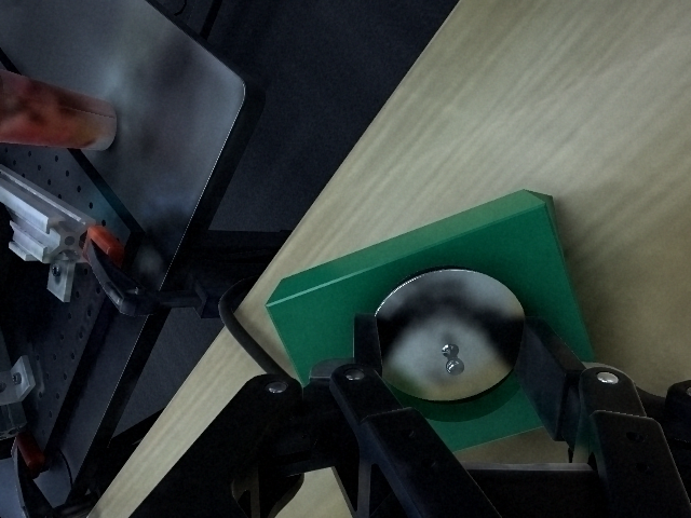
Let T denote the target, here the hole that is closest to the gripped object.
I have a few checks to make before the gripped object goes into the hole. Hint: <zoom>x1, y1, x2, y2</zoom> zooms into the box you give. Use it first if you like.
<zoom>250, 100, 630, 480</zoom>
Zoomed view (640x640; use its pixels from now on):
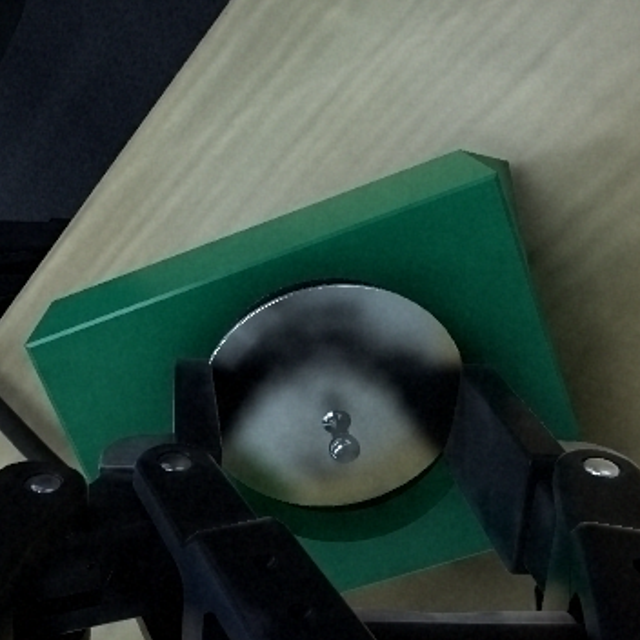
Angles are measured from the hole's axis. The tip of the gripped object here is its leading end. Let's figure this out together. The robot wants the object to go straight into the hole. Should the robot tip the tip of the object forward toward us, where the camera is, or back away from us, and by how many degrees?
Back away from us, 11 degrees.
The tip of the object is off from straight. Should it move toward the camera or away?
away
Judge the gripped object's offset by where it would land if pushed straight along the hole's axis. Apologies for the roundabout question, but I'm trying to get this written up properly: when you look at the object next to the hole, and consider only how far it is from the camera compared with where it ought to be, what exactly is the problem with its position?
It's too close to the camera
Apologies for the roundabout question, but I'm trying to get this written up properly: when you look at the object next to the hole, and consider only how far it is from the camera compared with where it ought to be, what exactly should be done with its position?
Move it farther from the camera
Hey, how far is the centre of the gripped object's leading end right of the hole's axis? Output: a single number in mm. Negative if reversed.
-0.6
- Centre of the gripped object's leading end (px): [324, 380]
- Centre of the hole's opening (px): [339, 427]
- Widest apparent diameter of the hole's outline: 265 px
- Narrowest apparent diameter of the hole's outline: 237 px
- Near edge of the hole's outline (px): [310, 307]
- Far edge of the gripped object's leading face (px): [346, 469]
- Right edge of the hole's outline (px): [471, 400]
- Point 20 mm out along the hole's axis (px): [351, 476]
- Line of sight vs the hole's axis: 27°
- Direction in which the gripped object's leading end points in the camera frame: [0.01, -0.44, 0.90]
